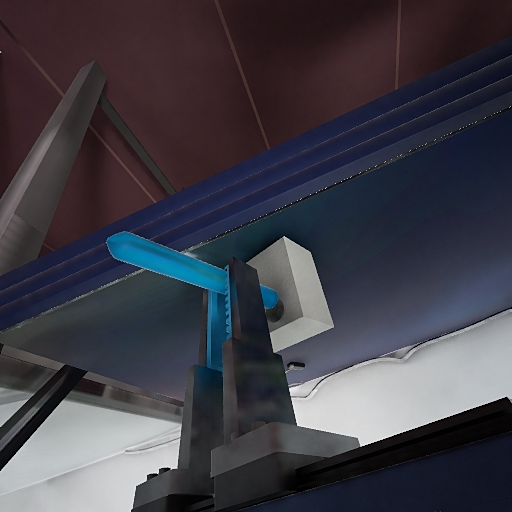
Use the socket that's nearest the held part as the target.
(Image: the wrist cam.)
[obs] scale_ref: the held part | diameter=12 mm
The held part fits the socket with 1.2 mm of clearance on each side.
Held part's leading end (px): (270, 299)
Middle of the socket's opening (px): (274, 310)
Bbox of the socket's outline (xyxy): [265, 298, 283, 322]
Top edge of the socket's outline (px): (278, 298)
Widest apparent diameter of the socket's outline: 25 px
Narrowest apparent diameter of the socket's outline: 18 px
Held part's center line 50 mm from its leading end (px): (203, 274)
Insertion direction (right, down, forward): [0.70, 0.34, 0.63]
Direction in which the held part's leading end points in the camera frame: [0.70, 0.34, 0.63]
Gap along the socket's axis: 2 mm
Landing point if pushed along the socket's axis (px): (272, 299)
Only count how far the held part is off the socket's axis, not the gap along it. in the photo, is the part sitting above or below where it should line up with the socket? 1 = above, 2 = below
1
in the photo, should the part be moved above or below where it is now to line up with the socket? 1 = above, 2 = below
2
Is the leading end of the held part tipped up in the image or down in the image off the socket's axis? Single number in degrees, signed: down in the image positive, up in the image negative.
0
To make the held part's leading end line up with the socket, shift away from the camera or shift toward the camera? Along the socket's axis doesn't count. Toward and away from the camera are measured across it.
Toward
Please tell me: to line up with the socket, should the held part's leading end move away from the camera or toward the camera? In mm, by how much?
Toward, 4 mm
